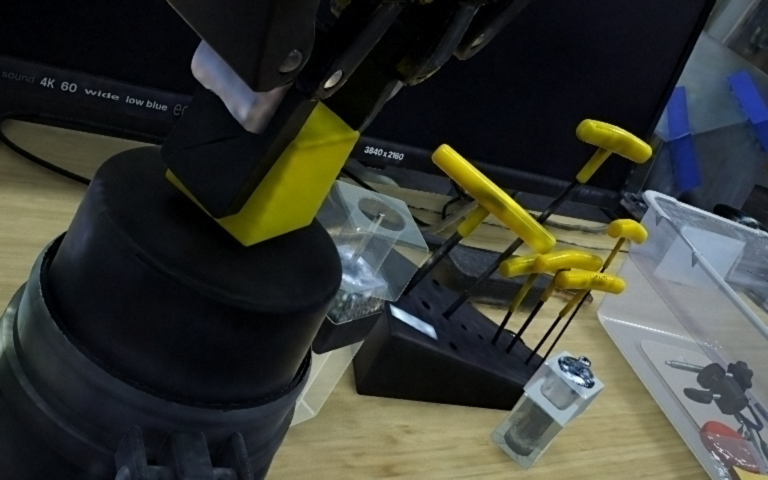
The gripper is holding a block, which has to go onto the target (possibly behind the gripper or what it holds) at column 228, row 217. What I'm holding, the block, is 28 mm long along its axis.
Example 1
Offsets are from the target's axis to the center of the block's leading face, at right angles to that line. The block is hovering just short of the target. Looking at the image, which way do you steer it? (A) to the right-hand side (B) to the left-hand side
B

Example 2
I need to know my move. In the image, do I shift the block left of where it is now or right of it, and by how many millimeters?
Left of it, 0.7 mm

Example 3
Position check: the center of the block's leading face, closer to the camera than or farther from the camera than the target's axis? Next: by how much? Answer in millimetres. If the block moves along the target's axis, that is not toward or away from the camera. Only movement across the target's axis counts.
0.1 mm farther

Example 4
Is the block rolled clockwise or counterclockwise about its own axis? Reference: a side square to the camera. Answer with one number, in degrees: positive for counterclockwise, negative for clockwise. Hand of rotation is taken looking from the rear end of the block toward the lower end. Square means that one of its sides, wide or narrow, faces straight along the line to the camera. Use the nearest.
-26

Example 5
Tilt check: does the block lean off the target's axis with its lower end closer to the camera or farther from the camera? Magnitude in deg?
1° farther
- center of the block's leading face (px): [239, 202]
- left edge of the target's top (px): [108, 158]
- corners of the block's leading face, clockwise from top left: [162, 176], [232, 160], [309, 226], [246, 250]
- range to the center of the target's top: 20.3 cm
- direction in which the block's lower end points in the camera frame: [-0.48, 0.75, 0.45]
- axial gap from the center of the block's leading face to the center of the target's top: 4.9 mm
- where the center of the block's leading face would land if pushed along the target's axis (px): [231, 218]
